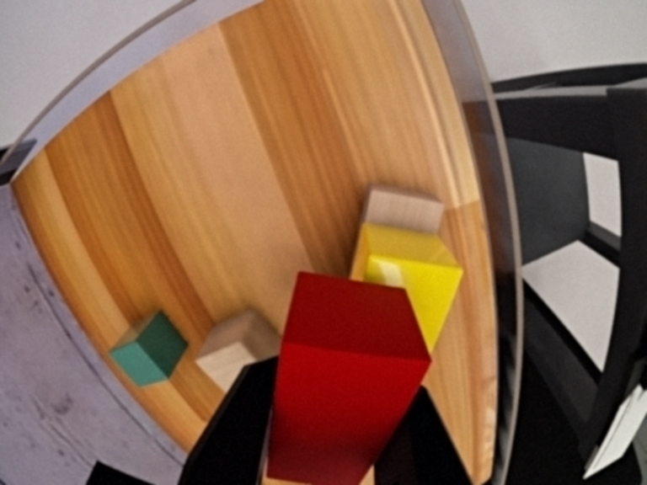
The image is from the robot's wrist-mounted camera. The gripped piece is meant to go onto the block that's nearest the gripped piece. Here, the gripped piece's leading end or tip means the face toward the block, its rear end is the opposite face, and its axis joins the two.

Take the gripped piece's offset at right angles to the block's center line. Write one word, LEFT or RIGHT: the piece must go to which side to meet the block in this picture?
RIGHT
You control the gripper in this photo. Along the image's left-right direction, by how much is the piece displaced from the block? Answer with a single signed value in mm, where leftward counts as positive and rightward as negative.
+19.5 mm
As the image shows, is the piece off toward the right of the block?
No
